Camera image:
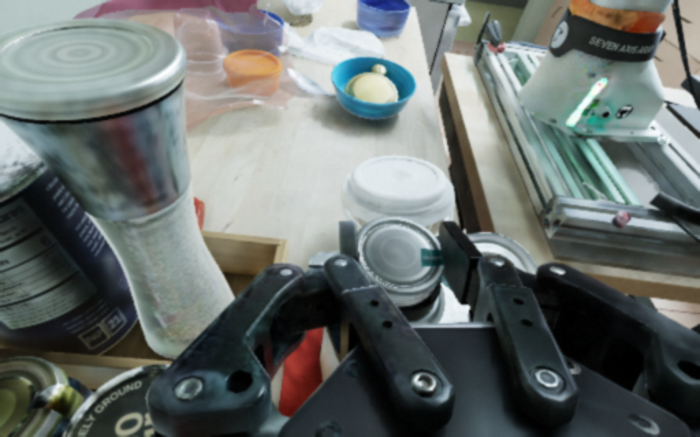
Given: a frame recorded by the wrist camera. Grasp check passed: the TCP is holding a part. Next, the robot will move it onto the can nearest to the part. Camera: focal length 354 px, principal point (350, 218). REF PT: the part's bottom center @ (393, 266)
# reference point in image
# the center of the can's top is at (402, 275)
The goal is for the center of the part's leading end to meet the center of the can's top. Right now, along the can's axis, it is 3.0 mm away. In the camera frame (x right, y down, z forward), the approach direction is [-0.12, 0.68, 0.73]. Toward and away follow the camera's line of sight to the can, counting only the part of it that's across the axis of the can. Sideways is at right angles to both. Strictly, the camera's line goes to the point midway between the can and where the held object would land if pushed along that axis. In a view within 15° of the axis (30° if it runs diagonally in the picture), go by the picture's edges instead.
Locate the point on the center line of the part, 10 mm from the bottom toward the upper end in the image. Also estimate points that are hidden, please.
(397, 255)

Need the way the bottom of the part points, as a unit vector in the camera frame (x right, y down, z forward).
[-0.10, 0.63, 0.77]

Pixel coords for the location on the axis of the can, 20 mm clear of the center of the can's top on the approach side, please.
(413, 249)

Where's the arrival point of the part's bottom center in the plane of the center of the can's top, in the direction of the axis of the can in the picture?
(392, 270)

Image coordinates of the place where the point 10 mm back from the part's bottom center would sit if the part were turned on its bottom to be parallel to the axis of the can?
(398, 254)

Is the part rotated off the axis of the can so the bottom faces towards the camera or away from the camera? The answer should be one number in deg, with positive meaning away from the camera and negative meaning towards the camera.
3.7

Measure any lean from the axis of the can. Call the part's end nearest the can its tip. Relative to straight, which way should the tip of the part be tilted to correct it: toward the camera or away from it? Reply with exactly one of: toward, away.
toward

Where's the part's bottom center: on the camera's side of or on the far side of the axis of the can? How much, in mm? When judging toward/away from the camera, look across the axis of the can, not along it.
Far side, 0.2 mm
